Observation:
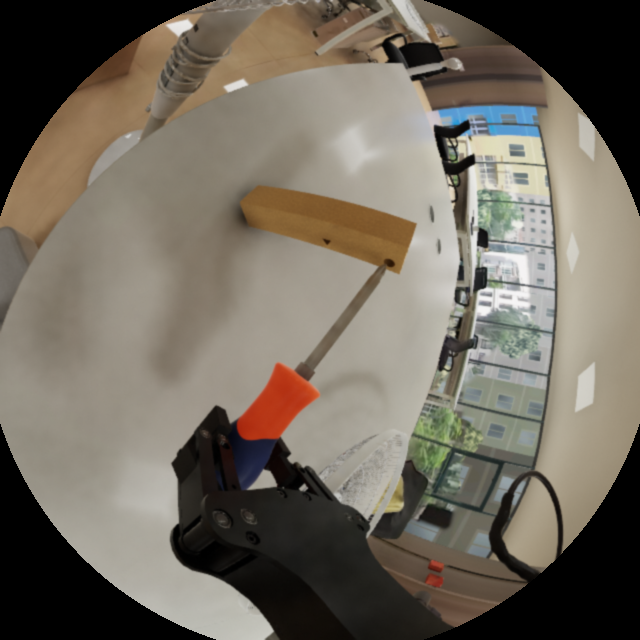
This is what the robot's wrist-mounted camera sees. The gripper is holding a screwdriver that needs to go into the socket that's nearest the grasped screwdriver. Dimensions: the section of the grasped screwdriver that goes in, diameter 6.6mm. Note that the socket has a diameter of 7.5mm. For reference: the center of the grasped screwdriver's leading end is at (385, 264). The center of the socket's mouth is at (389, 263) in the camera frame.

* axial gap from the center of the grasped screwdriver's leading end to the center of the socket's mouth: 4.1 mm
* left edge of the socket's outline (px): (383, 260)
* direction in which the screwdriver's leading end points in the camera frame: [0.61, -0.77, 0.18]
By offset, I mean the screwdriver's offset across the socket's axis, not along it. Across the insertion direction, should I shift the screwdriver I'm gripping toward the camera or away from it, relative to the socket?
I should shift it away from the camera.
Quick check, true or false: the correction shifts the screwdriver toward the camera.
False
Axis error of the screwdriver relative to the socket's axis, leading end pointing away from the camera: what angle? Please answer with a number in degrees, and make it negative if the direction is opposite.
-8
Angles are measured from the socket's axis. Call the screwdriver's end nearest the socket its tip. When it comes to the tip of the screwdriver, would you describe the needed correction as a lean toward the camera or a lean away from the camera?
Away
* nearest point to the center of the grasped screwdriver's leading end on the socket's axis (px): (387, 267)
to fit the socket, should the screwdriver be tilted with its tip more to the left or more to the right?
left
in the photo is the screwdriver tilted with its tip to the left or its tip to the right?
right
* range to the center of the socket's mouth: 14.8 cm
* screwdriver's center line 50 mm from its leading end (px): (337, 329)
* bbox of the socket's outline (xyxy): [383, 258, 394, 267]
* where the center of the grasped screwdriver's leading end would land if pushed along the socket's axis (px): (387, 260)
